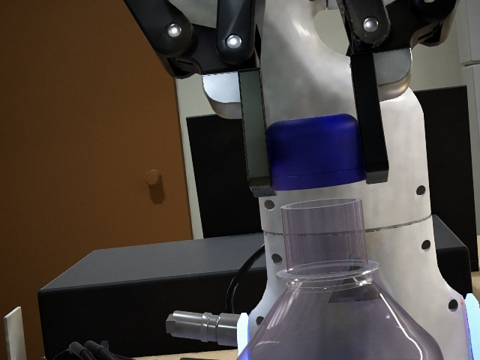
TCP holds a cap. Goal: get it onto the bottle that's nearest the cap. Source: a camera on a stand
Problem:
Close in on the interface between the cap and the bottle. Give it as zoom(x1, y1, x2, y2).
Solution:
zoom(250, 110, 410, 270)
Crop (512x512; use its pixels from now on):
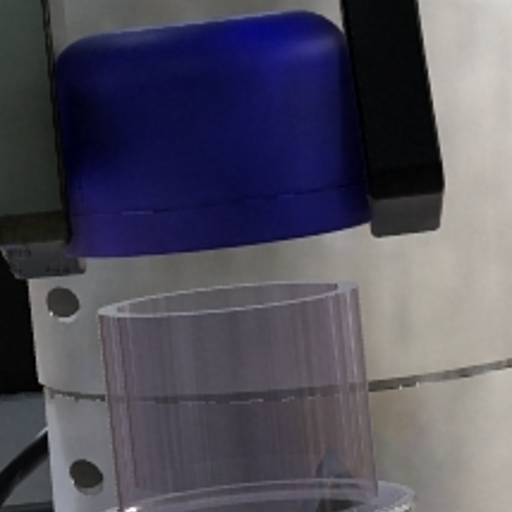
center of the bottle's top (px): [227, 298]
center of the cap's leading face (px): [218, 236]
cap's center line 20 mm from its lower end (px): [194, 30]
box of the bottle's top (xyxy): [95, 280, 357, 316]
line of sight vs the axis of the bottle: 85°
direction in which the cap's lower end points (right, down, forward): [0.12, 0.99, 0.07]
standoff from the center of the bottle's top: 6 mm
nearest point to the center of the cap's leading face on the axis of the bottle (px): [220, 238]
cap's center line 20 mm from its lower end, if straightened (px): [196, 30]
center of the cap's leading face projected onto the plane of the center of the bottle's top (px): [224, 296]
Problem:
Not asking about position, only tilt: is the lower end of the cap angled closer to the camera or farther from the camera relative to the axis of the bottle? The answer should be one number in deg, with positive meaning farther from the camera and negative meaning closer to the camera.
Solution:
0
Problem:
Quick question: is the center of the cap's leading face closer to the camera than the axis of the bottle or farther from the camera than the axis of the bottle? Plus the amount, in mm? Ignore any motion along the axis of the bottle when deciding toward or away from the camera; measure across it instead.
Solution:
Hard to tell from this view: probably between 2 mm closer and 9 mm farther. I'd look again from closer, or from another side.
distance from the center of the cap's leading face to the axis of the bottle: 2 mm
